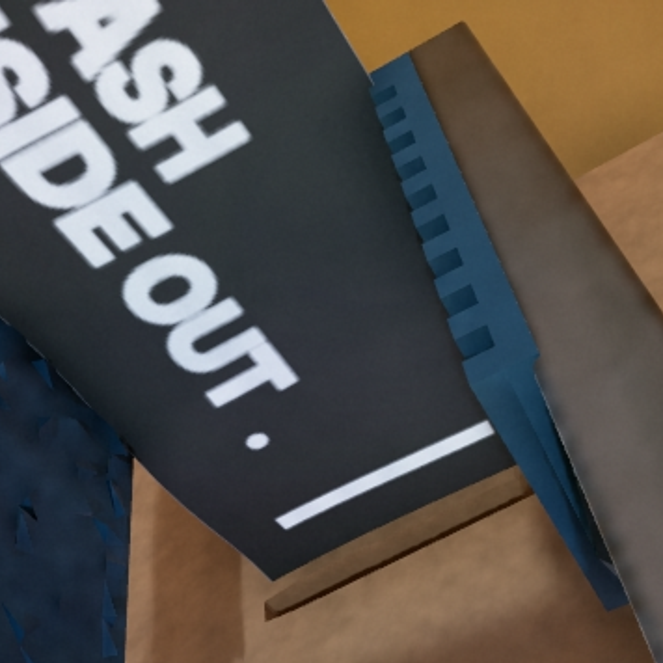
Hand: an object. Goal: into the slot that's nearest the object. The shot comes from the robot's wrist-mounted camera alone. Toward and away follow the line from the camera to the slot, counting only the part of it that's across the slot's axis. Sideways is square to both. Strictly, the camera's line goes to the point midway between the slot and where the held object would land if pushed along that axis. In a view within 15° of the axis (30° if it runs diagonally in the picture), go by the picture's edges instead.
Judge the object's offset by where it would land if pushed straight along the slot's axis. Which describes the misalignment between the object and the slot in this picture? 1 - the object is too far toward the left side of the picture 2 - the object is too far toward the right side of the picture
2
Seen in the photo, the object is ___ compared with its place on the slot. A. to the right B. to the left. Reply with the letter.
A
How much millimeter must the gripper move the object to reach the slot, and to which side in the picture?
1.6 mm to the left
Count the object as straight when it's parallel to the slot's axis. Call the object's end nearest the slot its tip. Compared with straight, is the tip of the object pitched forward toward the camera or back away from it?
The tip is pitched back away from the camera.
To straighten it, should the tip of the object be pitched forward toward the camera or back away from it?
The tip should be pitched forward toward the camera.
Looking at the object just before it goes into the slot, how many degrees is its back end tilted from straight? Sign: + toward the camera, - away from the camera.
+4.1°
